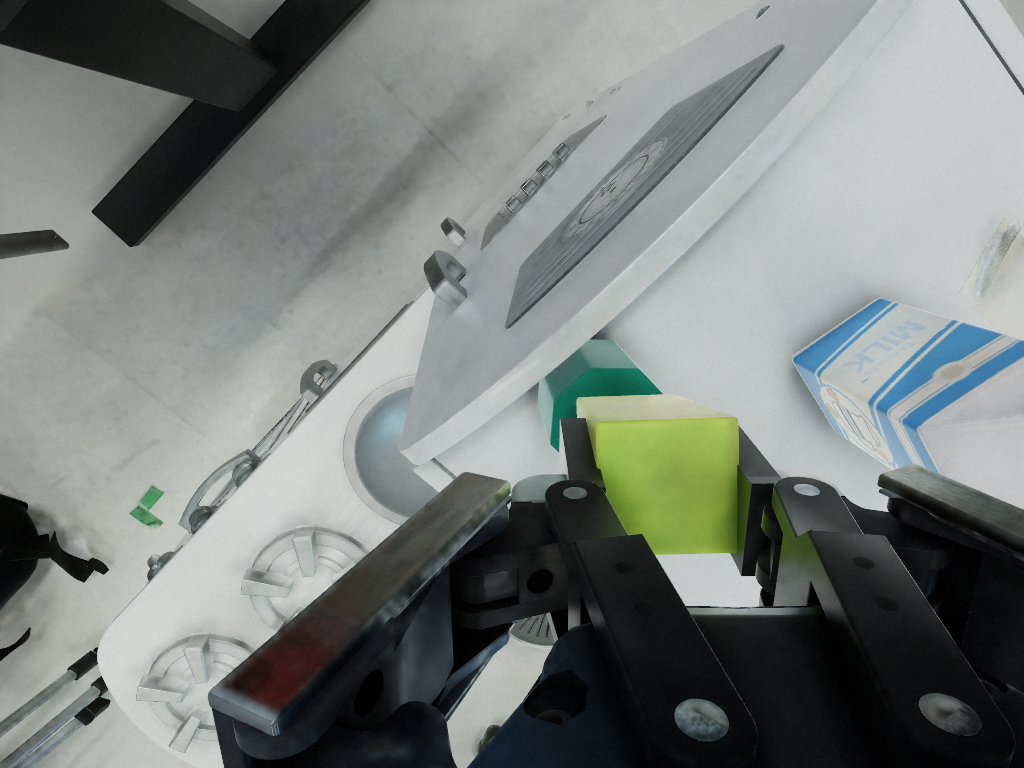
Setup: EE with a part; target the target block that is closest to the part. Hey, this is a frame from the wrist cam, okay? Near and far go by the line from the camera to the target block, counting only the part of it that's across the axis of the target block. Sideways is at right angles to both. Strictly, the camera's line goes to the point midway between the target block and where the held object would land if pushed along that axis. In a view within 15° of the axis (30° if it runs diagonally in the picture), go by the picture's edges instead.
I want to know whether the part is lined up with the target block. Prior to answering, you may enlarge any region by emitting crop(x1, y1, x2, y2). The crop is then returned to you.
crop(410, 270, 820, 680)
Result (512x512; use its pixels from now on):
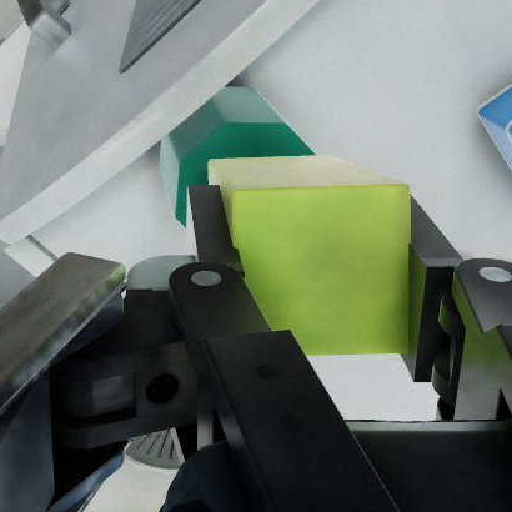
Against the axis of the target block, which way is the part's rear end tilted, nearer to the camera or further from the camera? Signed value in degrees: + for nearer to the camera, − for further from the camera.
14
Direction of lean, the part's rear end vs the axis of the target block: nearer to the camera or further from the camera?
nearer
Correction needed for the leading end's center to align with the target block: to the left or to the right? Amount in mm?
left, 1 mm
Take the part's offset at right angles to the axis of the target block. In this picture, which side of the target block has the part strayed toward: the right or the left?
It has strayed toward the right.
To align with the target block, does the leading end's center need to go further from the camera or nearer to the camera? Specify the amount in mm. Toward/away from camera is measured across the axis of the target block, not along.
nearer, 1 mm
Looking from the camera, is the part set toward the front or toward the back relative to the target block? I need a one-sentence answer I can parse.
It is set toward the back.
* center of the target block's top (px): (250, 193)
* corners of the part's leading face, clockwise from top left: (207, 158), (332, 154), (335, 274), (211, 278)
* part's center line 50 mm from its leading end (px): (311, 259)
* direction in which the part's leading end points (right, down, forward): [0.03, -0.07, 1.00]
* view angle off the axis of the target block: 24°
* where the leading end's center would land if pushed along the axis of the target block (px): (257, 193)
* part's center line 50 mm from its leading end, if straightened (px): (335, 321)
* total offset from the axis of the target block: 2 mm
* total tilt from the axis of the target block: 15°
